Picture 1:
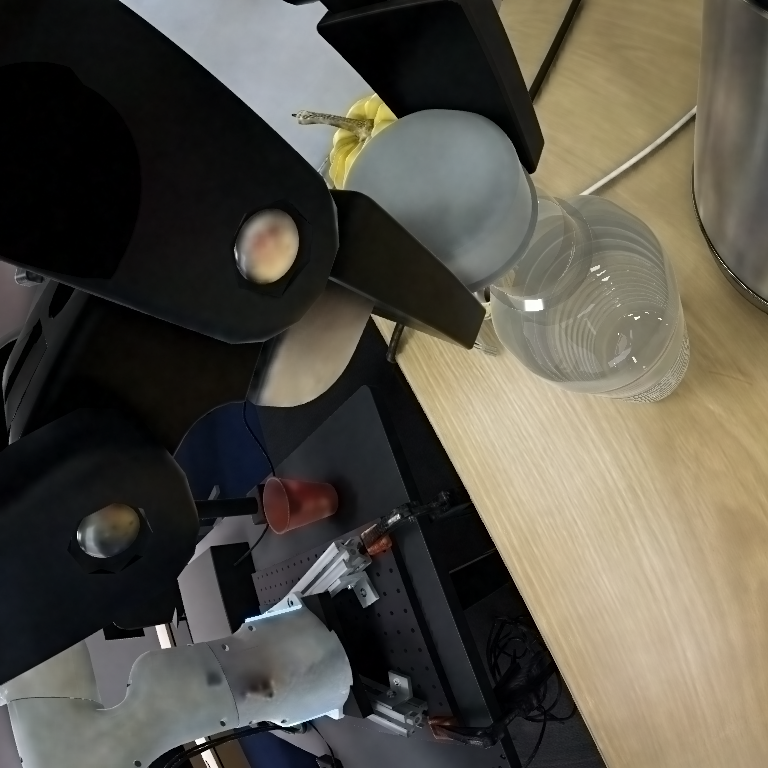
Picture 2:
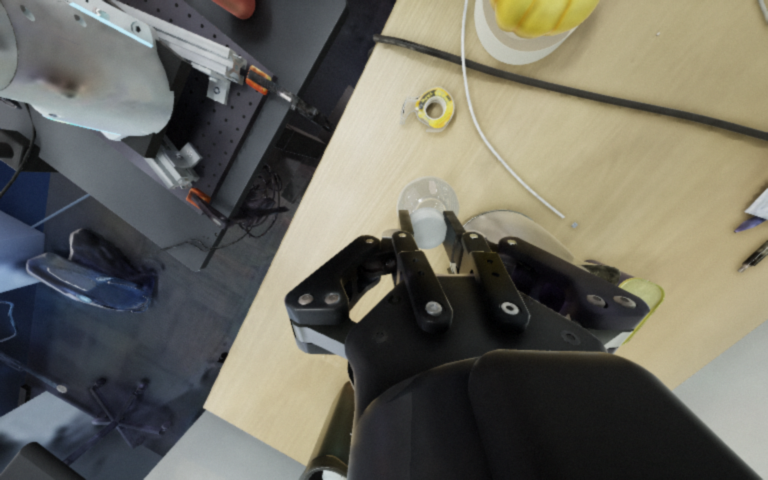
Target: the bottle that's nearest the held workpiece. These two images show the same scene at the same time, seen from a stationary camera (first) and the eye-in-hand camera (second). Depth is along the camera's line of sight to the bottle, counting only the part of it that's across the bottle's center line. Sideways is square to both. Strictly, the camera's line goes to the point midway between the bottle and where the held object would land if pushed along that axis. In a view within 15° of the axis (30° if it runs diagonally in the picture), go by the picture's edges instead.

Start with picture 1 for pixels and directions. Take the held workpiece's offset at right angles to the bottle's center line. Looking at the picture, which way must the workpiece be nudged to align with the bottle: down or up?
Up
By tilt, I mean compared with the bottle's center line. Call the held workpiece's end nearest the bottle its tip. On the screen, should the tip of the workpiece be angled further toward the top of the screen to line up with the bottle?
Yes
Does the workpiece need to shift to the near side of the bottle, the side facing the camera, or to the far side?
far
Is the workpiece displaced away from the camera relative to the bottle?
No
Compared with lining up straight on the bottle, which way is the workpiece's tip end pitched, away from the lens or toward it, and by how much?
Away from the lens, 14°
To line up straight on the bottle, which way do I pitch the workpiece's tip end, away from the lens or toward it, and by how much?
Toward the lens, 14°
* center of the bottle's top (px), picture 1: [526, 245]
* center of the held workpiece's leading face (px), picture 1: [449, 213]
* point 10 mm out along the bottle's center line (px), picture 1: [505, 229]
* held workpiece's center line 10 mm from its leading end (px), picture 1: [426, 183]
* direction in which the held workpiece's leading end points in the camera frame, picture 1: [0.47, 0.06, 0.88]
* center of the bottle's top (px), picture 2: [430, 213]
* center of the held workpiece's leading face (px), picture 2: [425, 225]
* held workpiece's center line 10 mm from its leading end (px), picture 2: [427, 232]
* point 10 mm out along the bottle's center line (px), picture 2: [431, 215]
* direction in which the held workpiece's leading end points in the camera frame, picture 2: [0.01, -0.54, 0.84]
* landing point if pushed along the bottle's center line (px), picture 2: [423, 218]
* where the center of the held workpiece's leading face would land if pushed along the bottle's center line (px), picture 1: [535, 271]
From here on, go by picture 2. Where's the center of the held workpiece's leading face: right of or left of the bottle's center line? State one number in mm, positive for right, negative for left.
-6
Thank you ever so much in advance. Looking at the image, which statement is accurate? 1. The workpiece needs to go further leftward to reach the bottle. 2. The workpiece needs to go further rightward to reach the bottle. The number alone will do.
2
